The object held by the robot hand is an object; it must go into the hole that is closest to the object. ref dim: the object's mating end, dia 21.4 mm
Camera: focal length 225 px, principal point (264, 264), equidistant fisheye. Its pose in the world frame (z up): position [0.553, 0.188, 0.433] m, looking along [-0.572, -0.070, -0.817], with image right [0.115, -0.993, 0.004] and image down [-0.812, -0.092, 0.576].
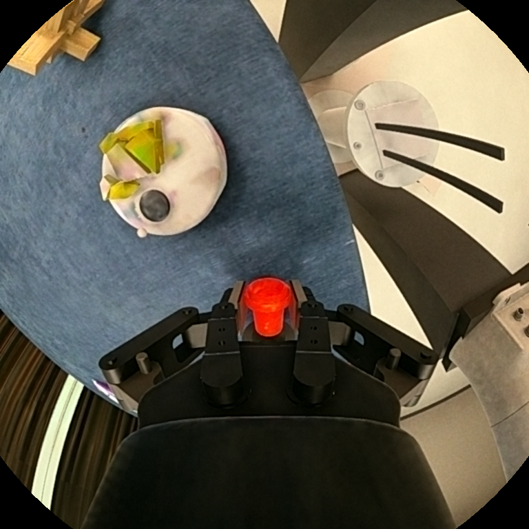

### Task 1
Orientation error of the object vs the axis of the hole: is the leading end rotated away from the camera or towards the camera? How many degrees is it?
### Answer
Towards, 11.2°
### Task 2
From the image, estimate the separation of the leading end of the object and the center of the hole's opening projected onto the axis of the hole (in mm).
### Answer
9 mm
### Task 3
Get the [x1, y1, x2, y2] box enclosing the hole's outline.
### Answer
[251, 323, 285, 350]
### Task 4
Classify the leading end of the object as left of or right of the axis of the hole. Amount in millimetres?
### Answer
Right, 1 mm
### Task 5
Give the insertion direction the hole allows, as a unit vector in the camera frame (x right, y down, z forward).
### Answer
[0.03, 0.82, 0.58]
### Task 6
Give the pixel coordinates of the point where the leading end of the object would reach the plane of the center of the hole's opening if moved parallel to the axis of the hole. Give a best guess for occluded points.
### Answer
(269, 336)
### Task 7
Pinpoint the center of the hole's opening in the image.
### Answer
(268, 336)
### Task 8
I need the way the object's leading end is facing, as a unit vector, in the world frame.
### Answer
[-0.97, -0.15, 0.19]
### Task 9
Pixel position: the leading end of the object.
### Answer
(269, 328)
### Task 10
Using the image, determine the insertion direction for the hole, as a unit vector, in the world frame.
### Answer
[-0.99, -0.15, 0.00]
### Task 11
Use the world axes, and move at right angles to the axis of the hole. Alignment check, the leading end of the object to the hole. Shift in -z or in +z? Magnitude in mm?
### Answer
0 mm
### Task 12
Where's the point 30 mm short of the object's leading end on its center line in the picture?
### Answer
(267, 293)
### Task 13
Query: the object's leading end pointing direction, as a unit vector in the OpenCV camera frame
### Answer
[0.04, 0.91, 0.41]
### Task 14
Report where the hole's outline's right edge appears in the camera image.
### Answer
(285, 335)
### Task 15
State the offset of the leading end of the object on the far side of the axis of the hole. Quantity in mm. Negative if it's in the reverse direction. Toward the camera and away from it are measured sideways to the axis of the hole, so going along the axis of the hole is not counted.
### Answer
0
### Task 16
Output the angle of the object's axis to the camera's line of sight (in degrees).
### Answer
49.6°
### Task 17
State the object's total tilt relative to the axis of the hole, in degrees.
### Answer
11.2°
